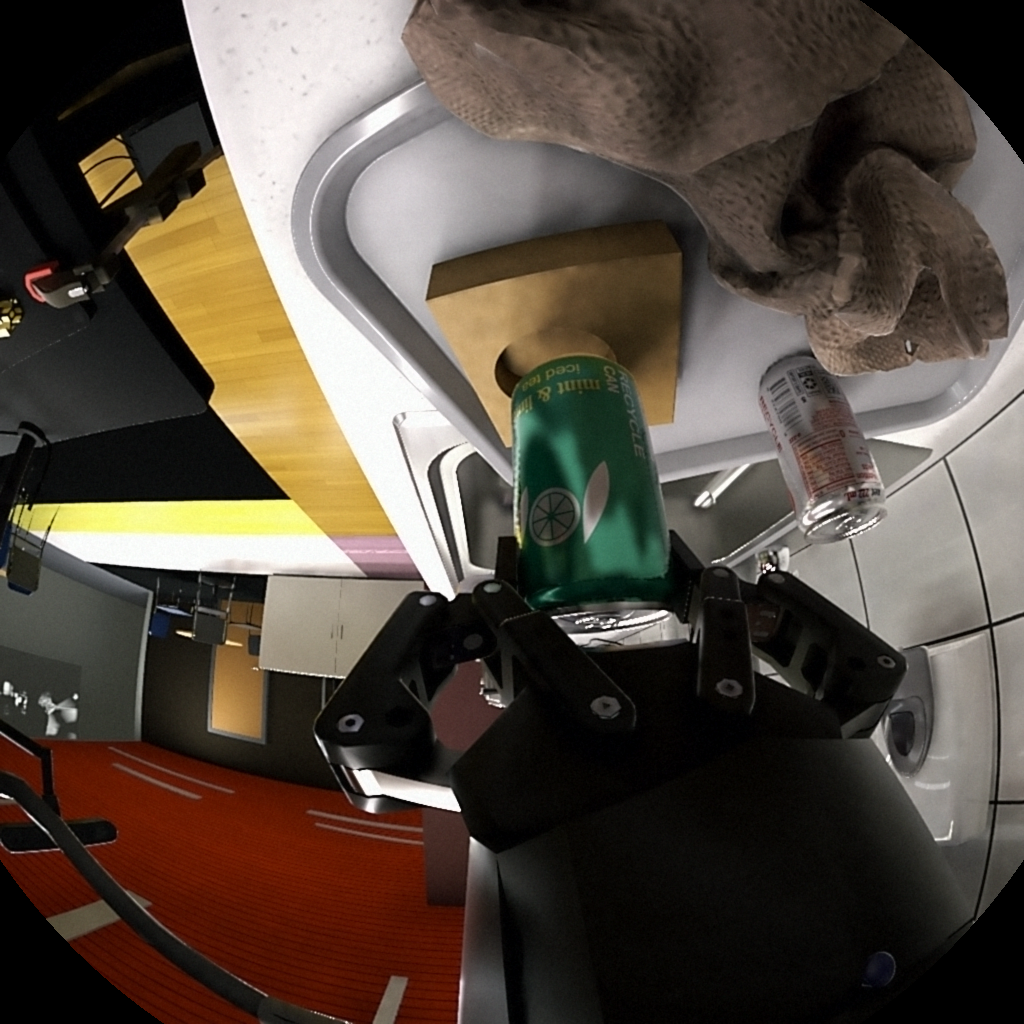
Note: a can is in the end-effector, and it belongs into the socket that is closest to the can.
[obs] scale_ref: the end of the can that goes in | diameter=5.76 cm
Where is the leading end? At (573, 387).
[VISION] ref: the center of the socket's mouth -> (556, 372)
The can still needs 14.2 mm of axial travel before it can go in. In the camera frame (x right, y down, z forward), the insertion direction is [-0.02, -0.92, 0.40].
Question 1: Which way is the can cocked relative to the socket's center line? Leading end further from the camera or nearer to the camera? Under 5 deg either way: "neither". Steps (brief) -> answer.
Leading end at (573, 387)
50 mm back along its center line: (586, 484)
If it were straight, that would be at (585, 484)
The difference has a component of 0.0 px nearer to the camera
At about 1.14 px/mm, that's 0.0 / 1.14 = 0.0 mm
Its back end leans asin(0.0 / 50) = 0° that way
Final answer: neither
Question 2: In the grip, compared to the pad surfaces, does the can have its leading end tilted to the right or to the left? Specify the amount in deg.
0 deg
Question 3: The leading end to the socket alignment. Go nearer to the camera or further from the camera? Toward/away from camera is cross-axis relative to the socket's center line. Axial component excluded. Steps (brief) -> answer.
Leading end at (573, 387), socket at (556, 372)
Gap along the axis ≈ 14.2 mm
Pushed straight in, it lands at (570, 364)
Its miss has a component of 6.8 px nearer to the camera
Scale that way ≈ 1.39 px/mm
Offset = 6.8 / 1.39 = 4.9 mm
Final answer: further
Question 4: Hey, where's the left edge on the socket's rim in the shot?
(495, 380)
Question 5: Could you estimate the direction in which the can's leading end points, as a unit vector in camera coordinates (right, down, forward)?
[-0.03, -0.92, 0.40]
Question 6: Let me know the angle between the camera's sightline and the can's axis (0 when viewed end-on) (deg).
50
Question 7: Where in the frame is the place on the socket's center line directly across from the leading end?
(558, 395)
